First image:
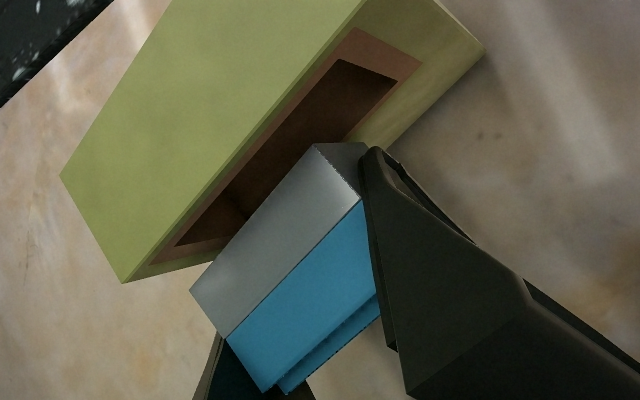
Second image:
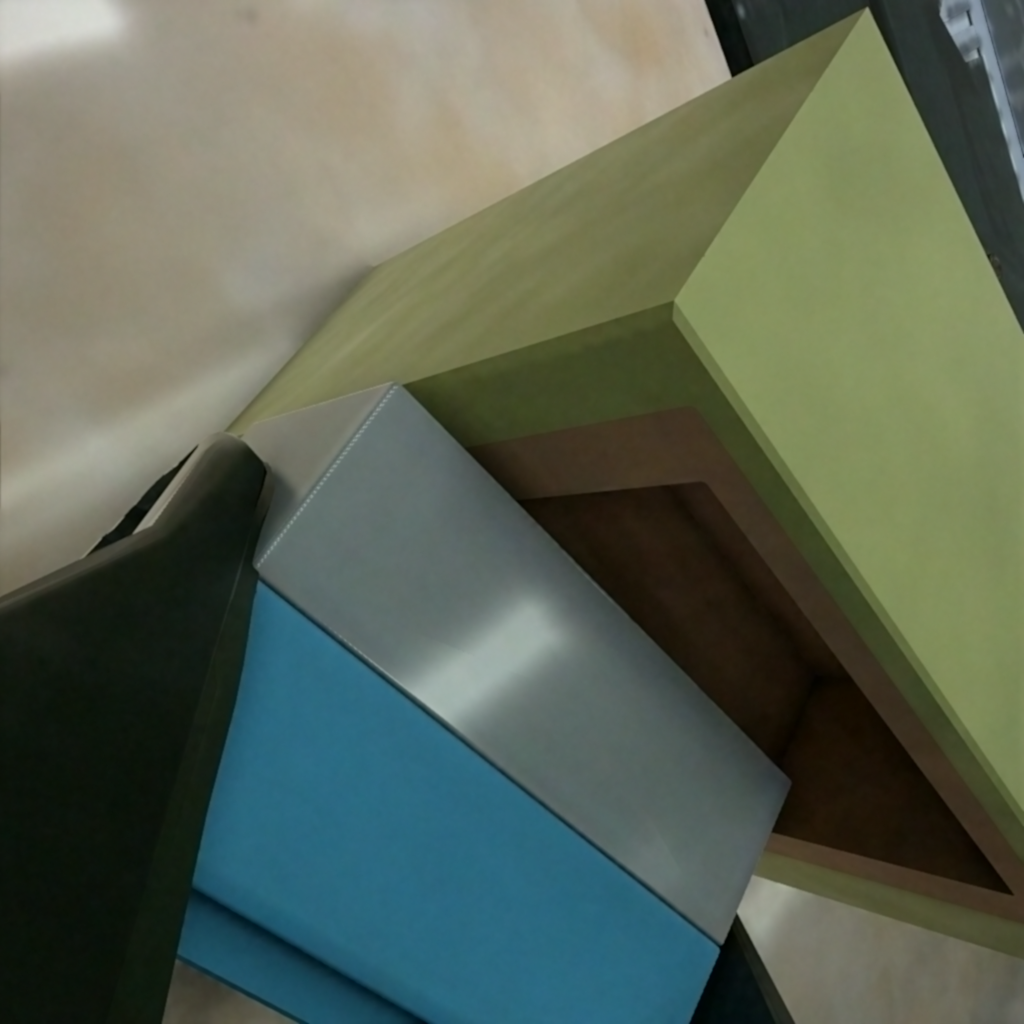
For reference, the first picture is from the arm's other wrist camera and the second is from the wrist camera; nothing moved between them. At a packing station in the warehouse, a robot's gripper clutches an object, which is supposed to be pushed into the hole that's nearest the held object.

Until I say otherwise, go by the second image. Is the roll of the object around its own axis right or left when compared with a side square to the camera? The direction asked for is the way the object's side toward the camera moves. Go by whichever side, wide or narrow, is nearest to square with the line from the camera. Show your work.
Across its leading end, its midline runs from (314, 403) to (687, 755)
Square to the camera, that would run from (283, 453) to (780, 760)
So it's rolled about 33° right
Answer: Right
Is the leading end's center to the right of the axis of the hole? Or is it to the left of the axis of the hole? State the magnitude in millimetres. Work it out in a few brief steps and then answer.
Leading end at (527, 603), hole at (735, 703)
Gap along the axis ≈ 3.2 mm
Pushed straight in, it lands at (541, 581)
Its miss has a component of 228.8 px left
Scale that way ≈ 9.28 px/mm
Offset = 228.8 / 9.28 = 24.7 mm
Answer: Left, 24.7 mm
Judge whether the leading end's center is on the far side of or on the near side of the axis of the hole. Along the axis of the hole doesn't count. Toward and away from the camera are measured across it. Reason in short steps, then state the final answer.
The second image: leading end at (527, 603), hole at (735, 703)
The first image: leading end at (275, 215), hole at (286, 163)
Let g be the gap along the axis, d the offset away from the second image's camera, and s the offset to the right in the second image
s ≈ -24.7 mm
In the second image it looks 0.4 mm out along the axis: 0.92 g + 0.39 d + 0.05 s = 0.4
In the first image it looks -12.4 mm across the axis (right is positive): 0.93 d + 0.38 s = -12.4
Solving: g = 3.2 mm, d = -3.2 mm
Answer: Near side
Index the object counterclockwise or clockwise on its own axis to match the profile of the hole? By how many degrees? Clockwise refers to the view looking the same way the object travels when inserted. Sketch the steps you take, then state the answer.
Across its leading end, its midline runs from (314, 403) to (687, 755)
Matched to the hole, that would run from (316, 402) to (684, 754)
So it's rolled about 1° counterclockwise
Answer: Clockwise, 1 deg
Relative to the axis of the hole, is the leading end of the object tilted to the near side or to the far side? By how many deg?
Near side, 4 deg
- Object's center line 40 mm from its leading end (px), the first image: (359, 319)
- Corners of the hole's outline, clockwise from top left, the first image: (338, 58), (398, 80), (253, 231), (173, 247)
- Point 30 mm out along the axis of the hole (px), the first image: (353, 252)
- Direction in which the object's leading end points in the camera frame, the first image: [-0.63, -0.74, 0.25]
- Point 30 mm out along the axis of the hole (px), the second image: (610, 970)
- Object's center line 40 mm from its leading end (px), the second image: (311, 956)
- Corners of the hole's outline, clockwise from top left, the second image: (449, 506), (704, 480), (1015, 896), (752, 827)
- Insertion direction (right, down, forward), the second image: [0.50, -0.74, 0.45]
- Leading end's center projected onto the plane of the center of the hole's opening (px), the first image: (270, 207)
